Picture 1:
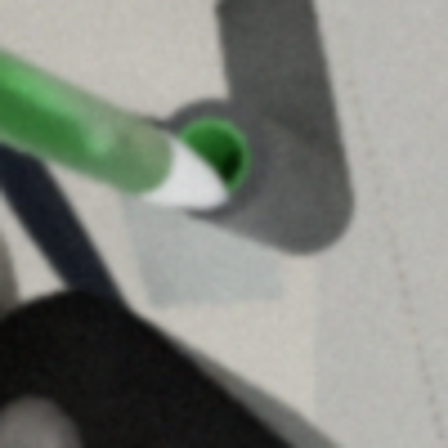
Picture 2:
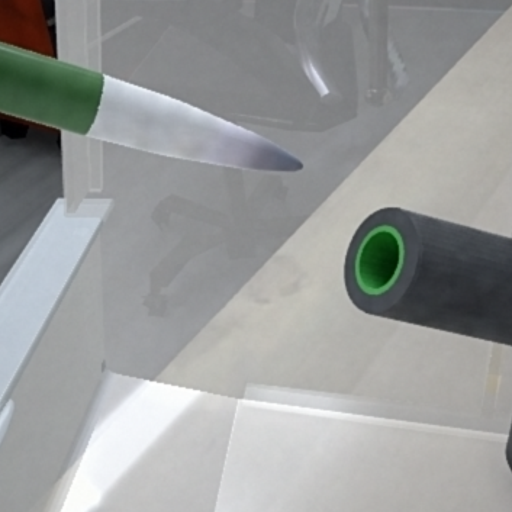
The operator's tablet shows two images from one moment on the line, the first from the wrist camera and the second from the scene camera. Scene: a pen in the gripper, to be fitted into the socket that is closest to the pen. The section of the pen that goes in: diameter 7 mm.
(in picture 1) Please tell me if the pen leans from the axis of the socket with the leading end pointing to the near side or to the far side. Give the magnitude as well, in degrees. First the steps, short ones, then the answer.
If it were straight, the pen would be seen about 20° from end-on
It's seen about 18° from end-on
Its tail end leans 20 - 18 = 2° to the near side, so its leading end points to the far side
=> Far side, 2°

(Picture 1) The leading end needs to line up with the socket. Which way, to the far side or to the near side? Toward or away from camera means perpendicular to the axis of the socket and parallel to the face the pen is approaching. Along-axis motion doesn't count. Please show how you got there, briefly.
Picture 1: leading end at [221, 196], socket at [210, 158]
Picture 2: leading end at [301, 166], socket at [378, 259]
Let g be the gap along the axis, d the offset away from picture 1's camera, and s the offset downward in picture 1
s ≈ 4.0 mm
In picture 1 it looks -3.2 mm out along the axis: 0.35 g + 0.94 d - 0.02 s = -3.2
In picture 2 it looks 13.1 mm out along the axis: 0.8 g - 0.2 d - 0.56 s = 13.1
Solving: g = 16.8 mm, d = -9.6 mm
=> Far side

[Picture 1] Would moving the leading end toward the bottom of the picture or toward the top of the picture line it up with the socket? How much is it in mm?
Up, 4.0 mm
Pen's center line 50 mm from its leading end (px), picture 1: [80, 132]
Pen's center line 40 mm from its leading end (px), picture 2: [34, 87]
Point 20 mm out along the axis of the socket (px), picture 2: [261, 231]
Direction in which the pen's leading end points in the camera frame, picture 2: [0.95, 0.24, 0.21]
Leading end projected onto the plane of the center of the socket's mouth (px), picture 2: [398, 193]
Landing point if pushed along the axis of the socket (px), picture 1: [263, 214]
